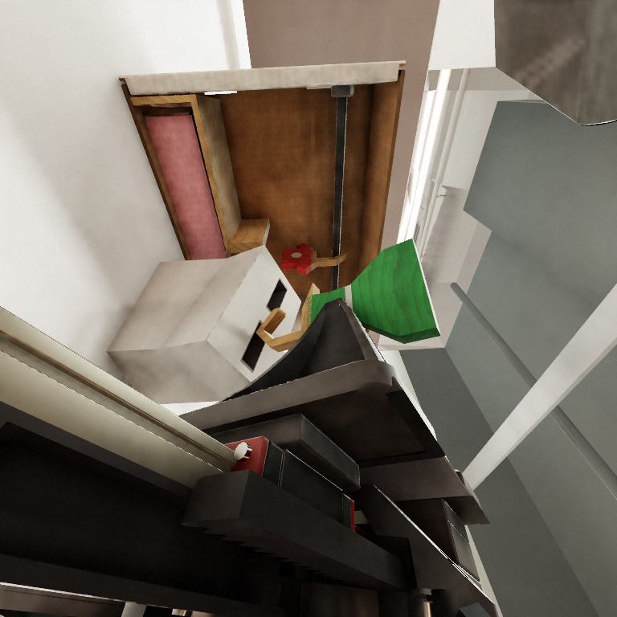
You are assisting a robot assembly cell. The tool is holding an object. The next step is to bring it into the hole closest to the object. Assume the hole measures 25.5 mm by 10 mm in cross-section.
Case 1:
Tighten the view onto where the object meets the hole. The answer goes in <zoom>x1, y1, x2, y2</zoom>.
<zoom>210, 250, 440, 480</zoom>
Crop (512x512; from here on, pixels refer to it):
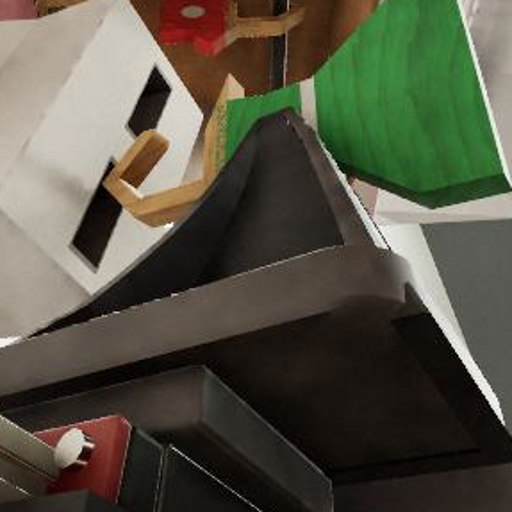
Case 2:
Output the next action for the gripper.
Swing the object's tail end 6 deg down in the image, pivoting on its leading end. Roll it 15 deg clockwise, as seen from its tail end. Move the object 5.1 mm down in the image. Then slide it straight in.
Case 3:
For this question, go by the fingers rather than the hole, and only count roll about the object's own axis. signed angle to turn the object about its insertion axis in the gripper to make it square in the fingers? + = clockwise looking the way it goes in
+15°
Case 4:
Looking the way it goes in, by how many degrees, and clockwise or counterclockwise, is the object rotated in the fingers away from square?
It's rotated 15° counterclockwise away from square.
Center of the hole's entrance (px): (103, 212)
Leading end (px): (111, 189)
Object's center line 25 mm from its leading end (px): (196, 162)
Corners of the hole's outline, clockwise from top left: (110, 160), (131, 185), (96, 268), (71, 243)
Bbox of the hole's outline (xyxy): [71, 160, 131, 268]
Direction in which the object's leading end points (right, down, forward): [-0.84, 0.29, 0.47]
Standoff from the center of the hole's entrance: 3.1 mm
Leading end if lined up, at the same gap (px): (114, 210)
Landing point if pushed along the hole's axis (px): (101, 191)
